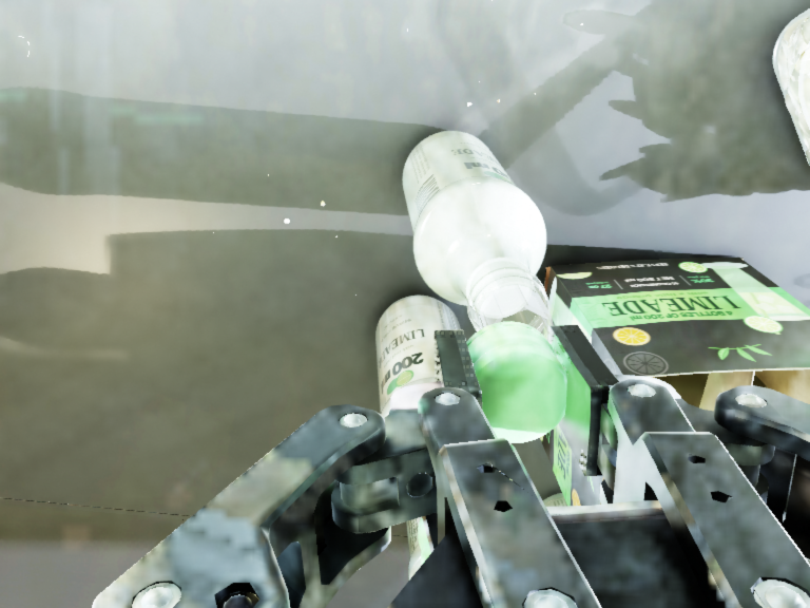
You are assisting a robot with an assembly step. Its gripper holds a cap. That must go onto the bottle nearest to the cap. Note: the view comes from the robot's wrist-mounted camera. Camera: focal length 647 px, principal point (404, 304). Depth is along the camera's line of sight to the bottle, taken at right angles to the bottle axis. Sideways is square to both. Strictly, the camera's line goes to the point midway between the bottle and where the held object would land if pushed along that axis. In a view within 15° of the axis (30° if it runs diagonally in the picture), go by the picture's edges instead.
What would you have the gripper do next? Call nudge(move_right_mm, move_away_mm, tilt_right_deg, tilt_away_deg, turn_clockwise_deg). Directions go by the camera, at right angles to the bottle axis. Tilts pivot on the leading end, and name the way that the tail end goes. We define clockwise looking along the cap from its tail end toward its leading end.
nudge(7.0, 5.6, 0, 6, 0)
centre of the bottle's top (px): (521, 336)
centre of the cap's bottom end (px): (505, 365)
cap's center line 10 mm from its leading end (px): (512, 384)
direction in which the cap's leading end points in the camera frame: [-0.04, -0.38, 0.92]
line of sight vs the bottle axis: 33.6 degrees
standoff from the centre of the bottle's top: 18.1 mm
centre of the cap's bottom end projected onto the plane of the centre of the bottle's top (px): (492, 330)
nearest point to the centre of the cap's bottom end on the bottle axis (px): (537, 371)
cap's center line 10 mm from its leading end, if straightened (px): (513, 387)
